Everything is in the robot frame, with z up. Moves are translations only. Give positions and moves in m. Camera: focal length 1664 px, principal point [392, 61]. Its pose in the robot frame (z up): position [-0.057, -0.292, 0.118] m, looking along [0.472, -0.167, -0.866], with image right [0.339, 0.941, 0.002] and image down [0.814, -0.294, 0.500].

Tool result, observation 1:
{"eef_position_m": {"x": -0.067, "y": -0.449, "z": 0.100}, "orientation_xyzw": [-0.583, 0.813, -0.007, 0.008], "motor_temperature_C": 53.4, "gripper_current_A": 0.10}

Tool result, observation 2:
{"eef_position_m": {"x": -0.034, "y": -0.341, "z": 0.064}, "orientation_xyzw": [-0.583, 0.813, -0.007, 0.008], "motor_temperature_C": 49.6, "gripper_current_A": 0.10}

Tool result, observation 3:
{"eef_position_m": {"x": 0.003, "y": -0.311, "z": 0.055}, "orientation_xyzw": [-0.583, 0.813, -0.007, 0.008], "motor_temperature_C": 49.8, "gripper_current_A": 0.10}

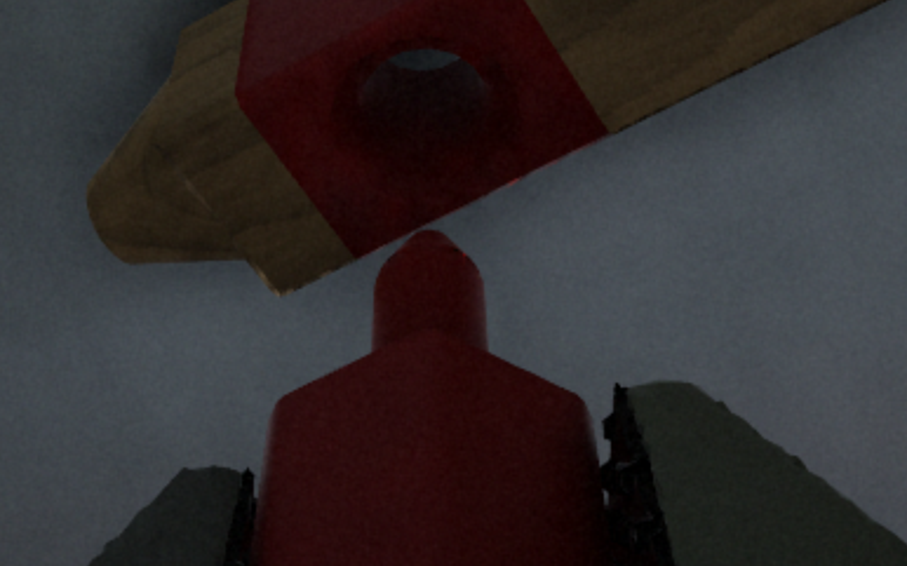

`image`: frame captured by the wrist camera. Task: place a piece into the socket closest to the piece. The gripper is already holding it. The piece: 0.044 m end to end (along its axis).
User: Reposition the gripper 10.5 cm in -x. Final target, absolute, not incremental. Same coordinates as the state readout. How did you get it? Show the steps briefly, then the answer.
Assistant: Now at {"x": 0.003, "y": -0.311, "z": 0.055}
Move by {"x": -0.105, "y": 0.000, "z": 0.000}
x: 0.003 - 0.105 = -0.102
y: -0.311 + 0.000 = -0.311
z: 0.055 + 0.000 = 0.055
Answer: {"x": -0.102, "y": -0.311, "z": 0.055}

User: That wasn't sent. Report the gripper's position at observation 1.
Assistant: {"x": -0.067, "y": -0.449, "z": 0.100}

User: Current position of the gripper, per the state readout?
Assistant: {"x": 0.003, "y": -0.311, "z": 0.055}

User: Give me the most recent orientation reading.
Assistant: [-0.583, 0.813, -0.007, 0.008]
